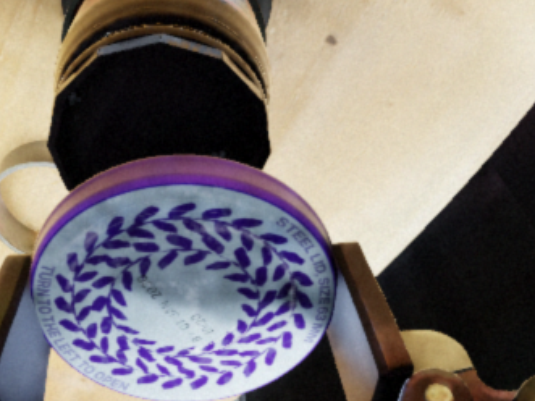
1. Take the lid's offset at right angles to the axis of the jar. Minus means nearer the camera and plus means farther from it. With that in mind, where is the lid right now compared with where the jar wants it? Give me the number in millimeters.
+9.9 mm
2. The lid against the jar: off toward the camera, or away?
away
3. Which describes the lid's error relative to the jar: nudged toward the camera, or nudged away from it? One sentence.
It's nudged away from the camera.
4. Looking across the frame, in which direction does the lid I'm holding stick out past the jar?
To the right.
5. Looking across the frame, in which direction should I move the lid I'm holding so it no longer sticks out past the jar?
To the left.
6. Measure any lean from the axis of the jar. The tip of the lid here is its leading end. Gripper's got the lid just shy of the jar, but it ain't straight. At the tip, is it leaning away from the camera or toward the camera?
Away
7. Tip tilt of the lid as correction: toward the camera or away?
As correction, the tip should be tilted 7° toward the camera.
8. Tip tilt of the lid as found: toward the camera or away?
As found, the tip is tilted 7° away from the camera.
